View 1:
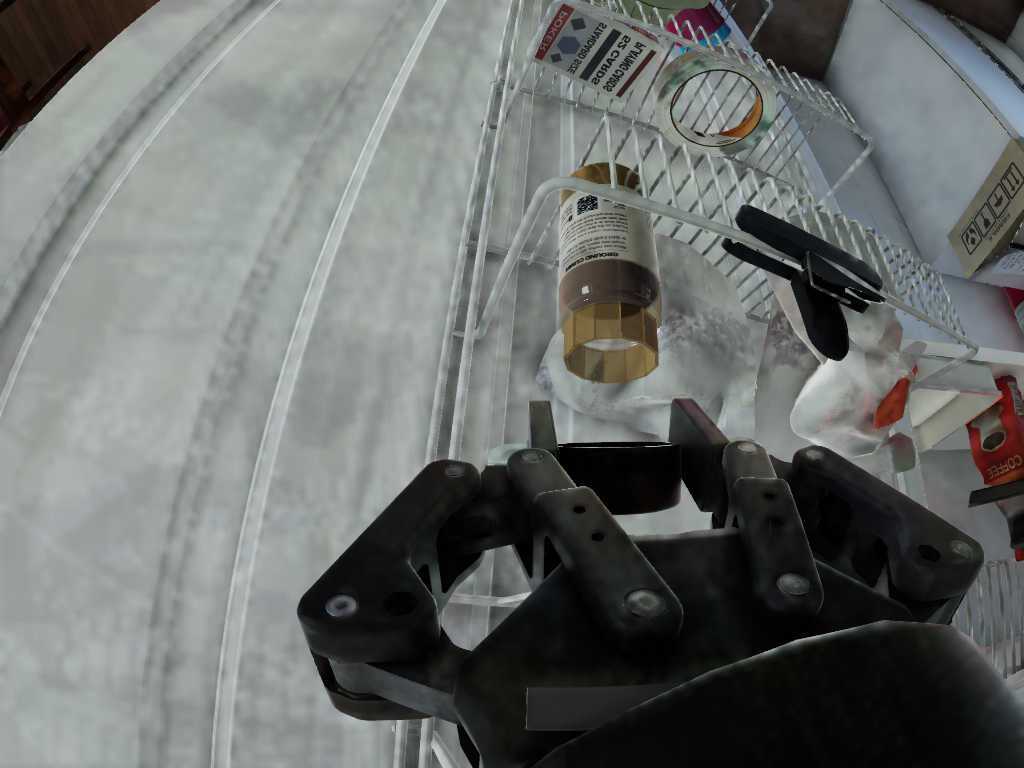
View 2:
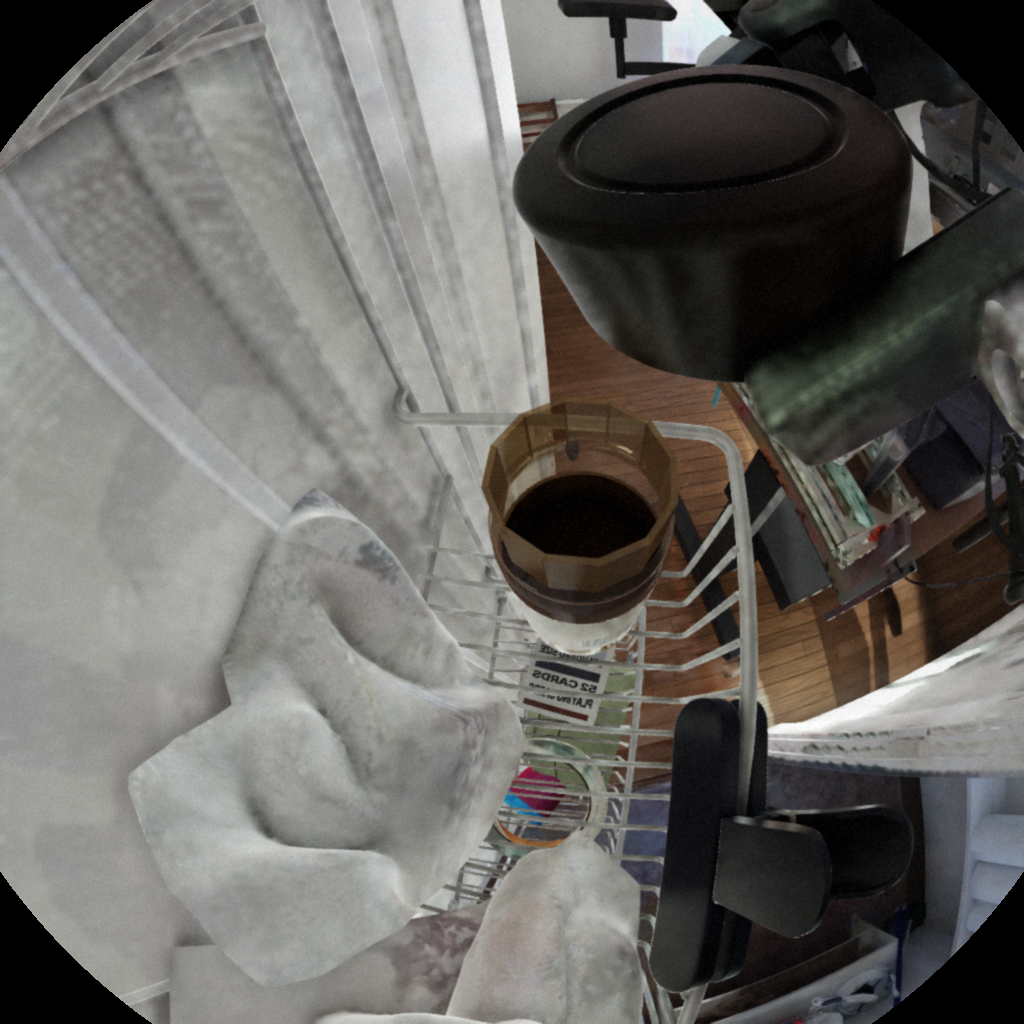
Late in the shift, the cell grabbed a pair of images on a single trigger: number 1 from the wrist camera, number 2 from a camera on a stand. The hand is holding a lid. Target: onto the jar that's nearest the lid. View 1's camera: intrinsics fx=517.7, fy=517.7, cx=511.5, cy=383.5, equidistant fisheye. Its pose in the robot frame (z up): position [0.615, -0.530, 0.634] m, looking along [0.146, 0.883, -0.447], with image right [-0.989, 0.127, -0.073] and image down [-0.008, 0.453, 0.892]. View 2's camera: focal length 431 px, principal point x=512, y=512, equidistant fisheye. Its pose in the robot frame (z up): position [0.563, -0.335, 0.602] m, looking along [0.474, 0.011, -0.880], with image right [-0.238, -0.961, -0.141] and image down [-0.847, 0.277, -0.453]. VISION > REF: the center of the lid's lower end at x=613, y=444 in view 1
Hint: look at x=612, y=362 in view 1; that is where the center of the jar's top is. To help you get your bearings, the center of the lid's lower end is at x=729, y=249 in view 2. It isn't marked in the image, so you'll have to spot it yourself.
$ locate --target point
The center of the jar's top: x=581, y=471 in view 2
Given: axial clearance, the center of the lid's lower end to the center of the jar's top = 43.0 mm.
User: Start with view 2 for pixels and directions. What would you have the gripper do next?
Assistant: Tilt the lid's rear end 19° to the right and 13° away from the viewer, pivoting on its leading end. Shift the lid 18.7 mm to the left and 12.0 mm toward the viewer. Then push it straight on.
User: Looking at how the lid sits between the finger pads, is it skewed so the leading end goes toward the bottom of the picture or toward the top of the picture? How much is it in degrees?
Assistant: 1° down
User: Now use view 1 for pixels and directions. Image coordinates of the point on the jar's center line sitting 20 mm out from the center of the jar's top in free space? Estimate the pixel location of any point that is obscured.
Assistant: x=612, y=407
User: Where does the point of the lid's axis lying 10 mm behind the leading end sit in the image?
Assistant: x=613, y=475
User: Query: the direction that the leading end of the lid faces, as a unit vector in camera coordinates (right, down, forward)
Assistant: [0.00, -1.00, 0.08]
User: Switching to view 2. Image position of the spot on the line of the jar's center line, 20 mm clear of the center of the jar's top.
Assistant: x=580, y=401
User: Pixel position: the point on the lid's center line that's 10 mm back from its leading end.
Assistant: x=715, y=187
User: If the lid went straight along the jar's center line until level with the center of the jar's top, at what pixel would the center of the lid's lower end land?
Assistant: x=682, y=439
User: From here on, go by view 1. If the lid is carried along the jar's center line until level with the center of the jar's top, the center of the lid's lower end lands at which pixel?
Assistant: x=612, y=331
